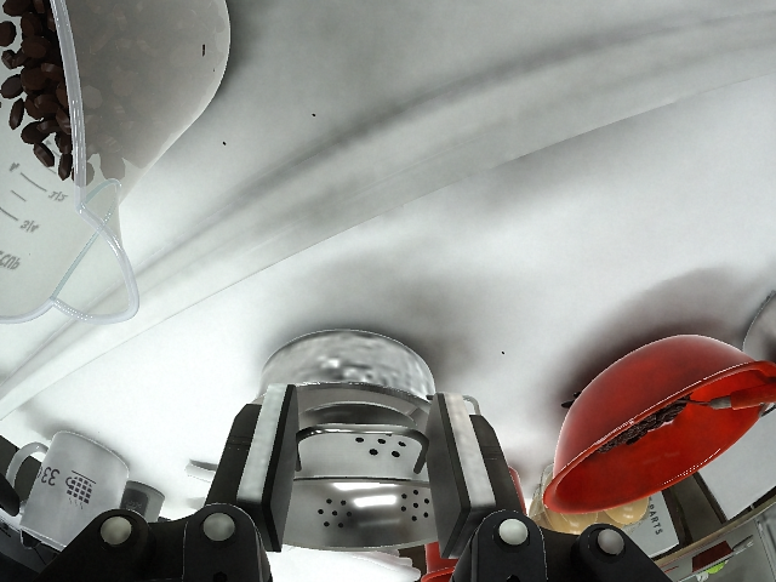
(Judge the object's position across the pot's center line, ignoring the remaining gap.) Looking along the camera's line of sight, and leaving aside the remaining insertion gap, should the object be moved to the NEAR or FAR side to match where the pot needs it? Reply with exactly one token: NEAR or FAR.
FAR
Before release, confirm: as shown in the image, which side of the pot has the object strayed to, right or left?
Right
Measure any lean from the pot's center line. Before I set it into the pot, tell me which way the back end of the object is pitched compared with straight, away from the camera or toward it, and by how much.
Away from the camera by 2°
